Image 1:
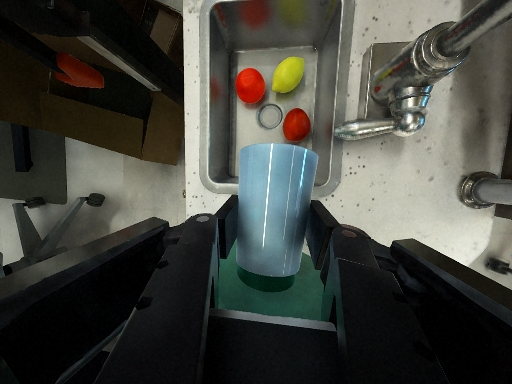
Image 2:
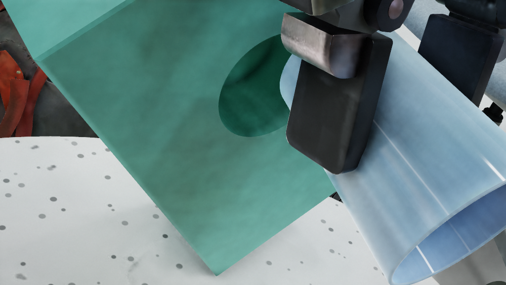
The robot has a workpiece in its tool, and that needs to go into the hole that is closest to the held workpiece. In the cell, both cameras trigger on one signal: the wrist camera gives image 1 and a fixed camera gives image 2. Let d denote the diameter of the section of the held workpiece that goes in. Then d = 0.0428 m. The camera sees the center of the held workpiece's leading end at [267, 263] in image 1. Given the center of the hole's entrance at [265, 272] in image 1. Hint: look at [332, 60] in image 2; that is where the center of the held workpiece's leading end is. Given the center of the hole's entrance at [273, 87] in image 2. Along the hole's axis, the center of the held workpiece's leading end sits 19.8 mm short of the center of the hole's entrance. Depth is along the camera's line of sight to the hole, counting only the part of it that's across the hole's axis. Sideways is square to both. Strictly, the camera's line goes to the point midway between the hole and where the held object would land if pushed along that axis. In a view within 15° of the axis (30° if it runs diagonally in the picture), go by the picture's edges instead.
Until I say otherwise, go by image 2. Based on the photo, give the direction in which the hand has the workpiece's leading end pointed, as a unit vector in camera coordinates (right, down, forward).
[-0.47, -0.73, 0.50]
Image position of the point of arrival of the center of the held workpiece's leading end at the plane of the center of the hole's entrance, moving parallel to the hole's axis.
[296, 27]
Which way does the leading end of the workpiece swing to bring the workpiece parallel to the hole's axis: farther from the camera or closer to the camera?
Farther
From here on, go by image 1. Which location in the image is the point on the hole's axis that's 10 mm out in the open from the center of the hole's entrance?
[267, 259]
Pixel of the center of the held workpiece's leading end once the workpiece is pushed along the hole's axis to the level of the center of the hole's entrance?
[263, 293]
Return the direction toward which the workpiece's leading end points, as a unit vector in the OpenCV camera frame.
[-0.11, 0.99, -0.06]
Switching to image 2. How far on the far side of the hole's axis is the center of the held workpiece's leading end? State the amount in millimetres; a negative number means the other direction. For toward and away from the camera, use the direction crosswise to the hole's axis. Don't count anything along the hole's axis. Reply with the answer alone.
-13
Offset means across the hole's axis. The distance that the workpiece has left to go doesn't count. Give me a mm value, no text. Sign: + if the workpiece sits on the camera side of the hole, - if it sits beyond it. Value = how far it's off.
13
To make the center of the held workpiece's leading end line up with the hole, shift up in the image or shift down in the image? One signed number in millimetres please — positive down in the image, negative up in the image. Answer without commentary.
20
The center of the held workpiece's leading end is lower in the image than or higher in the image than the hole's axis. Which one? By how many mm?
20 mm higher
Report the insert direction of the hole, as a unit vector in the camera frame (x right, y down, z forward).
[-0.51, -0.61, 0.60]
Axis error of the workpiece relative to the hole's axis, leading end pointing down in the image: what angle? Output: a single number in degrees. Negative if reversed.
-7.2
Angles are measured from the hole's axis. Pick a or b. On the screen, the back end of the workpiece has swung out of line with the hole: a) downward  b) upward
a
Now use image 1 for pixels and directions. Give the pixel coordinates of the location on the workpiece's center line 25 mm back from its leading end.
[271, 222]
